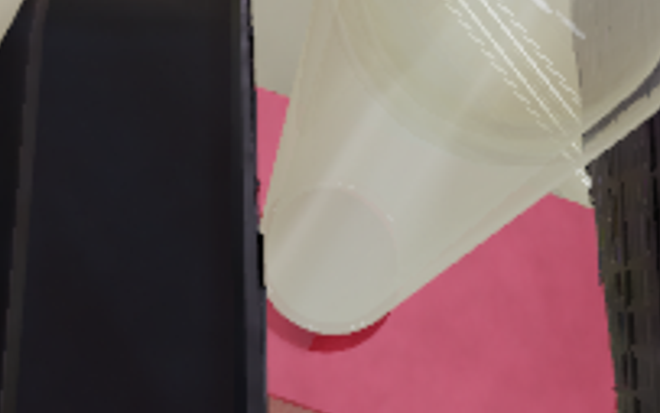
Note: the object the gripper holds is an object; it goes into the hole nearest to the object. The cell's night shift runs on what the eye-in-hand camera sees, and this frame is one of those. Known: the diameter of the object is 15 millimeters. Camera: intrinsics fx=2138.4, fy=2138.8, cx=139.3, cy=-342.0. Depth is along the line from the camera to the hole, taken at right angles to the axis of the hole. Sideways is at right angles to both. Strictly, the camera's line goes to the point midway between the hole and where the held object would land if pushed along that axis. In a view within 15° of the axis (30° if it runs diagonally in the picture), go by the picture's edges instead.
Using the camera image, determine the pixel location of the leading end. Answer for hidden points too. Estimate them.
[331, 255]
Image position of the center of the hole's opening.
[321, 268]
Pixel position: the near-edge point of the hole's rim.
[251, 303]
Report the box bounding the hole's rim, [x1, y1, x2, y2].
[243, 186, 399, 352]
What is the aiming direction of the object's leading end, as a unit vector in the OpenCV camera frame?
[0.04, 0.33, 0.94]
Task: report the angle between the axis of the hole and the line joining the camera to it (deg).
17.8°
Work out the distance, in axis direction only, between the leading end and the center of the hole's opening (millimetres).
4.4 mm
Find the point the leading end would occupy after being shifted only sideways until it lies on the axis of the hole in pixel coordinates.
[333, 262]
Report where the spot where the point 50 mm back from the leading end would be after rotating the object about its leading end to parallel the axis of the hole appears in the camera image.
[510, 163]
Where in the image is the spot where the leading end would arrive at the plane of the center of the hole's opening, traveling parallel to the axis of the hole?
[319, 261]
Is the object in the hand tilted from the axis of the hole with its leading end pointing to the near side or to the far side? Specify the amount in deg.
Far side, 14.0°
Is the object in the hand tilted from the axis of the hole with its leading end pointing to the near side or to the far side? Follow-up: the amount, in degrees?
Far side, 14.0°
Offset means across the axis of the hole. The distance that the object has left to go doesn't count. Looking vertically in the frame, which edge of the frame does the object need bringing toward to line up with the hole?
The bottom edge
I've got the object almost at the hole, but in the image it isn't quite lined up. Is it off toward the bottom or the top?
top
